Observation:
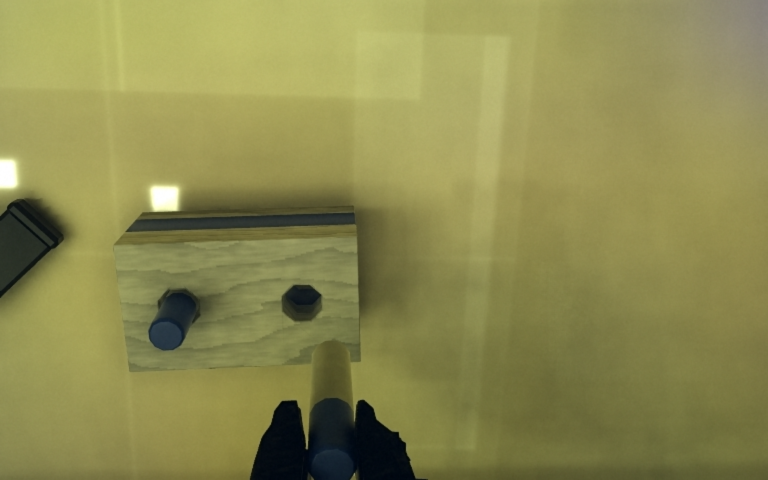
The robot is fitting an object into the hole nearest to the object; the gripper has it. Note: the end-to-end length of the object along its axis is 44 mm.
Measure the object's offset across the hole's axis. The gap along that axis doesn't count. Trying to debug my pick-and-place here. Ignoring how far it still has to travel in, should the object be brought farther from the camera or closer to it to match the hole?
Closer

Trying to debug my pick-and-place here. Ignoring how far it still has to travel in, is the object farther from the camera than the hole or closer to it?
Farther

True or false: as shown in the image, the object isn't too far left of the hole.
True
